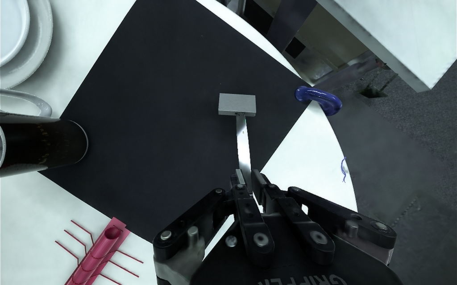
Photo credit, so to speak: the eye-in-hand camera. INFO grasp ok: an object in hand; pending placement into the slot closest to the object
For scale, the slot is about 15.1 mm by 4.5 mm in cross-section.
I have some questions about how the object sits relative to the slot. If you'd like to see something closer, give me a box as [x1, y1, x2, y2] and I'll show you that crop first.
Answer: [200, 70, 300, 170]
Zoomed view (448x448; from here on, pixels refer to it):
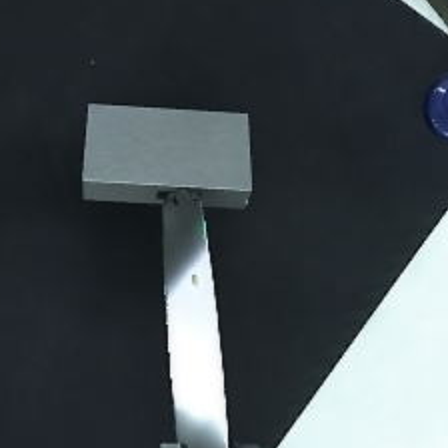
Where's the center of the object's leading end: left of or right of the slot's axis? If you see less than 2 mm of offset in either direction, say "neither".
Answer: neither
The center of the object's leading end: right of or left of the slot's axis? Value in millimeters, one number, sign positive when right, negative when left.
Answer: 1
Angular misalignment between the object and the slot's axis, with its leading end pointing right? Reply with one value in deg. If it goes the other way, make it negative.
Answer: -4.6
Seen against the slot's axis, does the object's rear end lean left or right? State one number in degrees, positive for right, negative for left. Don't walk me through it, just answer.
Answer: 4.6
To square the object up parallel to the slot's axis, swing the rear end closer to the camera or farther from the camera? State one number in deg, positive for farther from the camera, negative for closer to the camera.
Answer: 1.5
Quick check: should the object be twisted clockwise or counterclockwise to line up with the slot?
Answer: clockwise
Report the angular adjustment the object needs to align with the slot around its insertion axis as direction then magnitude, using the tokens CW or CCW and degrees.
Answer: CW 11.5
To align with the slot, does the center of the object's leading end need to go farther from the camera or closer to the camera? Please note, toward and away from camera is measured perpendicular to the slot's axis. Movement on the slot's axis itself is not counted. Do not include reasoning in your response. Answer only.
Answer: Farther
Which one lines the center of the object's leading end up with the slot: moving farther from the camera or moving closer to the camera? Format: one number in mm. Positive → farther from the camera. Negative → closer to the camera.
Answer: 4
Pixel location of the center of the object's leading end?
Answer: (181, 193)
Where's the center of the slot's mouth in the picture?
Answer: (179, 196)
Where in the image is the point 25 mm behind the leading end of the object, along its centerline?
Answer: (187, 258)
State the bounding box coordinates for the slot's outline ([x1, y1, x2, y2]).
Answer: [156, 190, 202, 201]
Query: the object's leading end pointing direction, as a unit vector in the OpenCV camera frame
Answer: [-0.04, -0.90, 0.43]
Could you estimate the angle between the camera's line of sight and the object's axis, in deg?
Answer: 52.7
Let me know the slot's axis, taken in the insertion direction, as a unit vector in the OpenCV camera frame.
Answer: [0.04, -0.91, 0.41]
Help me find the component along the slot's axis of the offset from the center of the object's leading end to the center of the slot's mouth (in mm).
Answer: 2
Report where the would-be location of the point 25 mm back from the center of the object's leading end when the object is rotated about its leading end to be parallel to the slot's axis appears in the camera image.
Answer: (180, 259)
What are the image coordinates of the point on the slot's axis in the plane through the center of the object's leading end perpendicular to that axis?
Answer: (179, 201)
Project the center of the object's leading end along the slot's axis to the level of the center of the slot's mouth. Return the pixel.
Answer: (181, 188)
